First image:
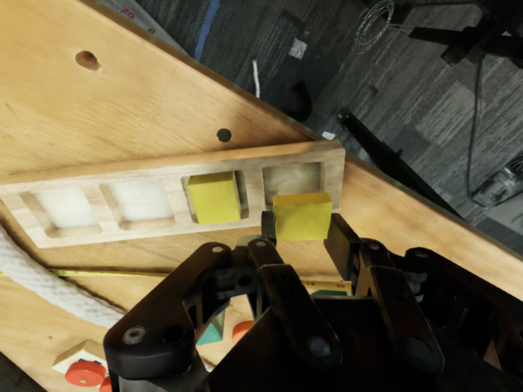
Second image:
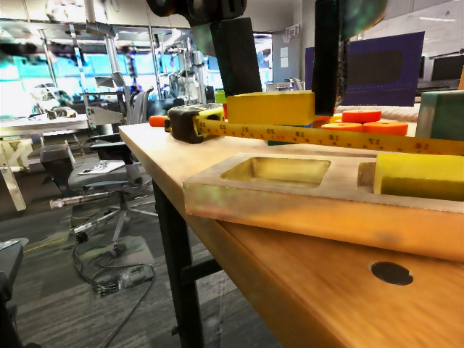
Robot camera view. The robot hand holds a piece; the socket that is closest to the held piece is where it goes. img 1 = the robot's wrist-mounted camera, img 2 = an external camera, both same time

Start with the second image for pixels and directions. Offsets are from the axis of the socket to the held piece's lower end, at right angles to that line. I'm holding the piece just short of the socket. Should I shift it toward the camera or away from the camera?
I should shift it toward the camera.
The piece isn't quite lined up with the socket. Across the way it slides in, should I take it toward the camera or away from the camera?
toward
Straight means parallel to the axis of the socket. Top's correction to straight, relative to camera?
3° away from the camera.
